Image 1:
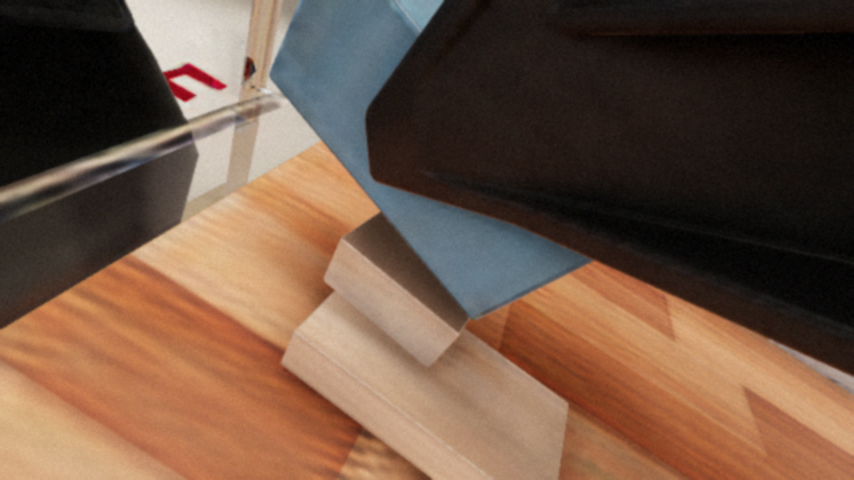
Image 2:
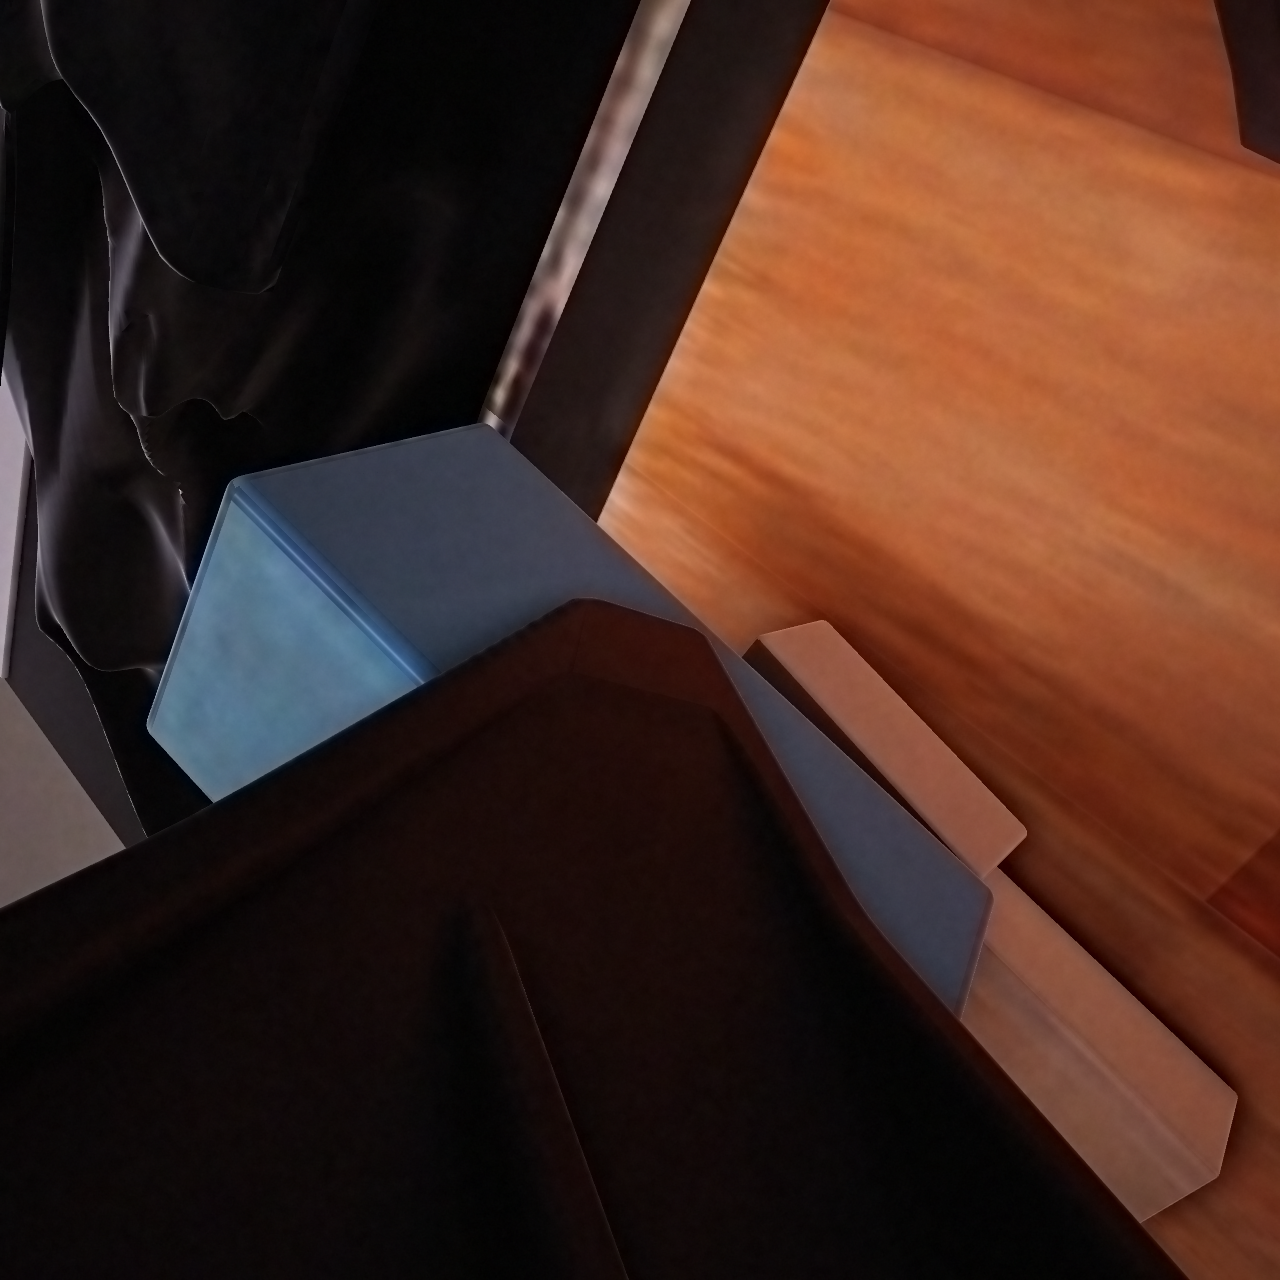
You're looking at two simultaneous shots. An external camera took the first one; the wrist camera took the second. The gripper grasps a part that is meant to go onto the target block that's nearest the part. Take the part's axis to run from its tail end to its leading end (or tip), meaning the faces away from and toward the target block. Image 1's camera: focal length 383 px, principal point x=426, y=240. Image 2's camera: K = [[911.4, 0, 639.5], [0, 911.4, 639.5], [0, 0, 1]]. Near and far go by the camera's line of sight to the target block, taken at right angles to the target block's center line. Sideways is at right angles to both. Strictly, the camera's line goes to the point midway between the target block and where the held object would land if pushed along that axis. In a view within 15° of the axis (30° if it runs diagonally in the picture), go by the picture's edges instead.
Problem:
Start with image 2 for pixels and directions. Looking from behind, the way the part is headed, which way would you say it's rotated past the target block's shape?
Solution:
Clockwise.
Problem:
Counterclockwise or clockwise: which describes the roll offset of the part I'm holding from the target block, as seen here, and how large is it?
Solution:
Clockwise, 2°.
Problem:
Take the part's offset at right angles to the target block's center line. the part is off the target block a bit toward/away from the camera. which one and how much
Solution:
away, 1.2 mm
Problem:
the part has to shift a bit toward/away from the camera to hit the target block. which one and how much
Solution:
toward, 1.2 mm
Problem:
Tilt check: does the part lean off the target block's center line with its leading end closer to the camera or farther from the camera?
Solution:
farther
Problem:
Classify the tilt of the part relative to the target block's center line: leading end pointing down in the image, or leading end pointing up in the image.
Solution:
up
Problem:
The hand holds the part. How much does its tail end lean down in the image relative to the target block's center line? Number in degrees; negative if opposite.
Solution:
14
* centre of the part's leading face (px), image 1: x=408, y=178
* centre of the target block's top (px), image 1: x=433, y=249
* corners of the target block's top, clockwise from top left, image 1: x=338, y=237, x=413, y=186, x=509, y=260, x=461, y=337
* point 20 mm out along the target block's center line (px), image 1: x=479, y=181
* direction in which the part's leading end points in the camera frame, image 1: [-0.58, 0.47, 0.66]
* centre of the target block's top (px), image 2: x=769, y=842
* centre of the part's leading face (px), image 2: x=647, y=737
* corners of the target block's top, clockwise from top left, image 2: x=755, y=630, x=987, y=882, x=782, y=1044, x=607, y=813
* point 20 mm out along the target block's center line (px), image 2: x=643, y=916
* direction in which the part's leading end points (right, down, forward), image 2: [0.48, -0.32, 0.82]
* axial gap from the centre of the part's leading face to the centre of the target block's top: 8.7 mm
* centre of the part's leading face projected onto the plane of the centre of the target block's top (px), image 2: x=700, y=719
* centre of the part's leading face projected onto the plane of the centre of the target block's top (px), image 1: x=393, y=206
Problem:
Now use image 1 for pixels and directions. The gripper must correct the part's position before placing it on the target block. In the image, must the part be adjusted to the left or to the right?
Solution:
To the right
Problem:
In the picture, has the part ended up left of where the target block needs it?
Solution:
Yes
